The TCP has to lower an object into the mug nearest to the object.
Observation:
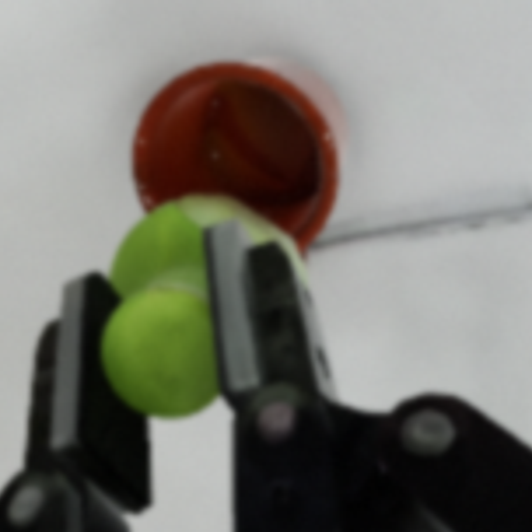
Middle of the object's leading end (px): (241, 245)
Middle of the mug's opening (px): (228, 171)
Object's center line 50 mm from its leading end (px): (220, 273)
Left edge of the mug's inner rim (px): (138, 162)
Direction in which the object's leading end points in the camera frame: [0.21, -0.07, 0.98]
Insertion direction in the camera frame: [0.36, -0.27, 0.89]
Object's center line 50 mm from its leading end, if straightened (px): (188, 310)
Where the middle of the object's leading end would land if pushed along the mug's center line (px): (290, 184)
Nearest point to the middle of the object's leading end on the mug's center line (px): (163, 227)

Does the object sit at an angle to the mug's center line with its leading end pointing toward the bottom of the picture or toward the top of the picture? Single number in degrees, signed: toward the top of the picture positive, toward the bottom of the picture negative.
-13

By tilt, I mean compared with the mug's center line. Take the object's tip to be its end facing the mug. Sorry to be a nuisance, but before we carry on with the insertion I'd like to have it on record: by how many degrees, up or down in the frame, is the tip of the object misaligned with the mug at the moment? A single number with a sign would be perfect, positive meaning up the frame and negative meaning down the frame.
-13°

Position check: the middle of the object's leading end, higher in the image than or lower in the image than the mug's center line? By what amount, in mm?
Lower, 3 mm

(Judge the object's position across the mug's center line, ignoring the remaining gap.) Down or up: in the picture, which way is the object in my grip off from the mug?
down

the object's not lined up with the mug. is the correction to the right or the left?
to the left

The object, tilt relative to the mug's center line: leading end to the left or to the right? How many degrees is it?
Left, 9°

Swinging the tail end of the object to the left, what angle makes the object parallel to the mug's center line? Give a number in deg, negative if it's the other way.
9
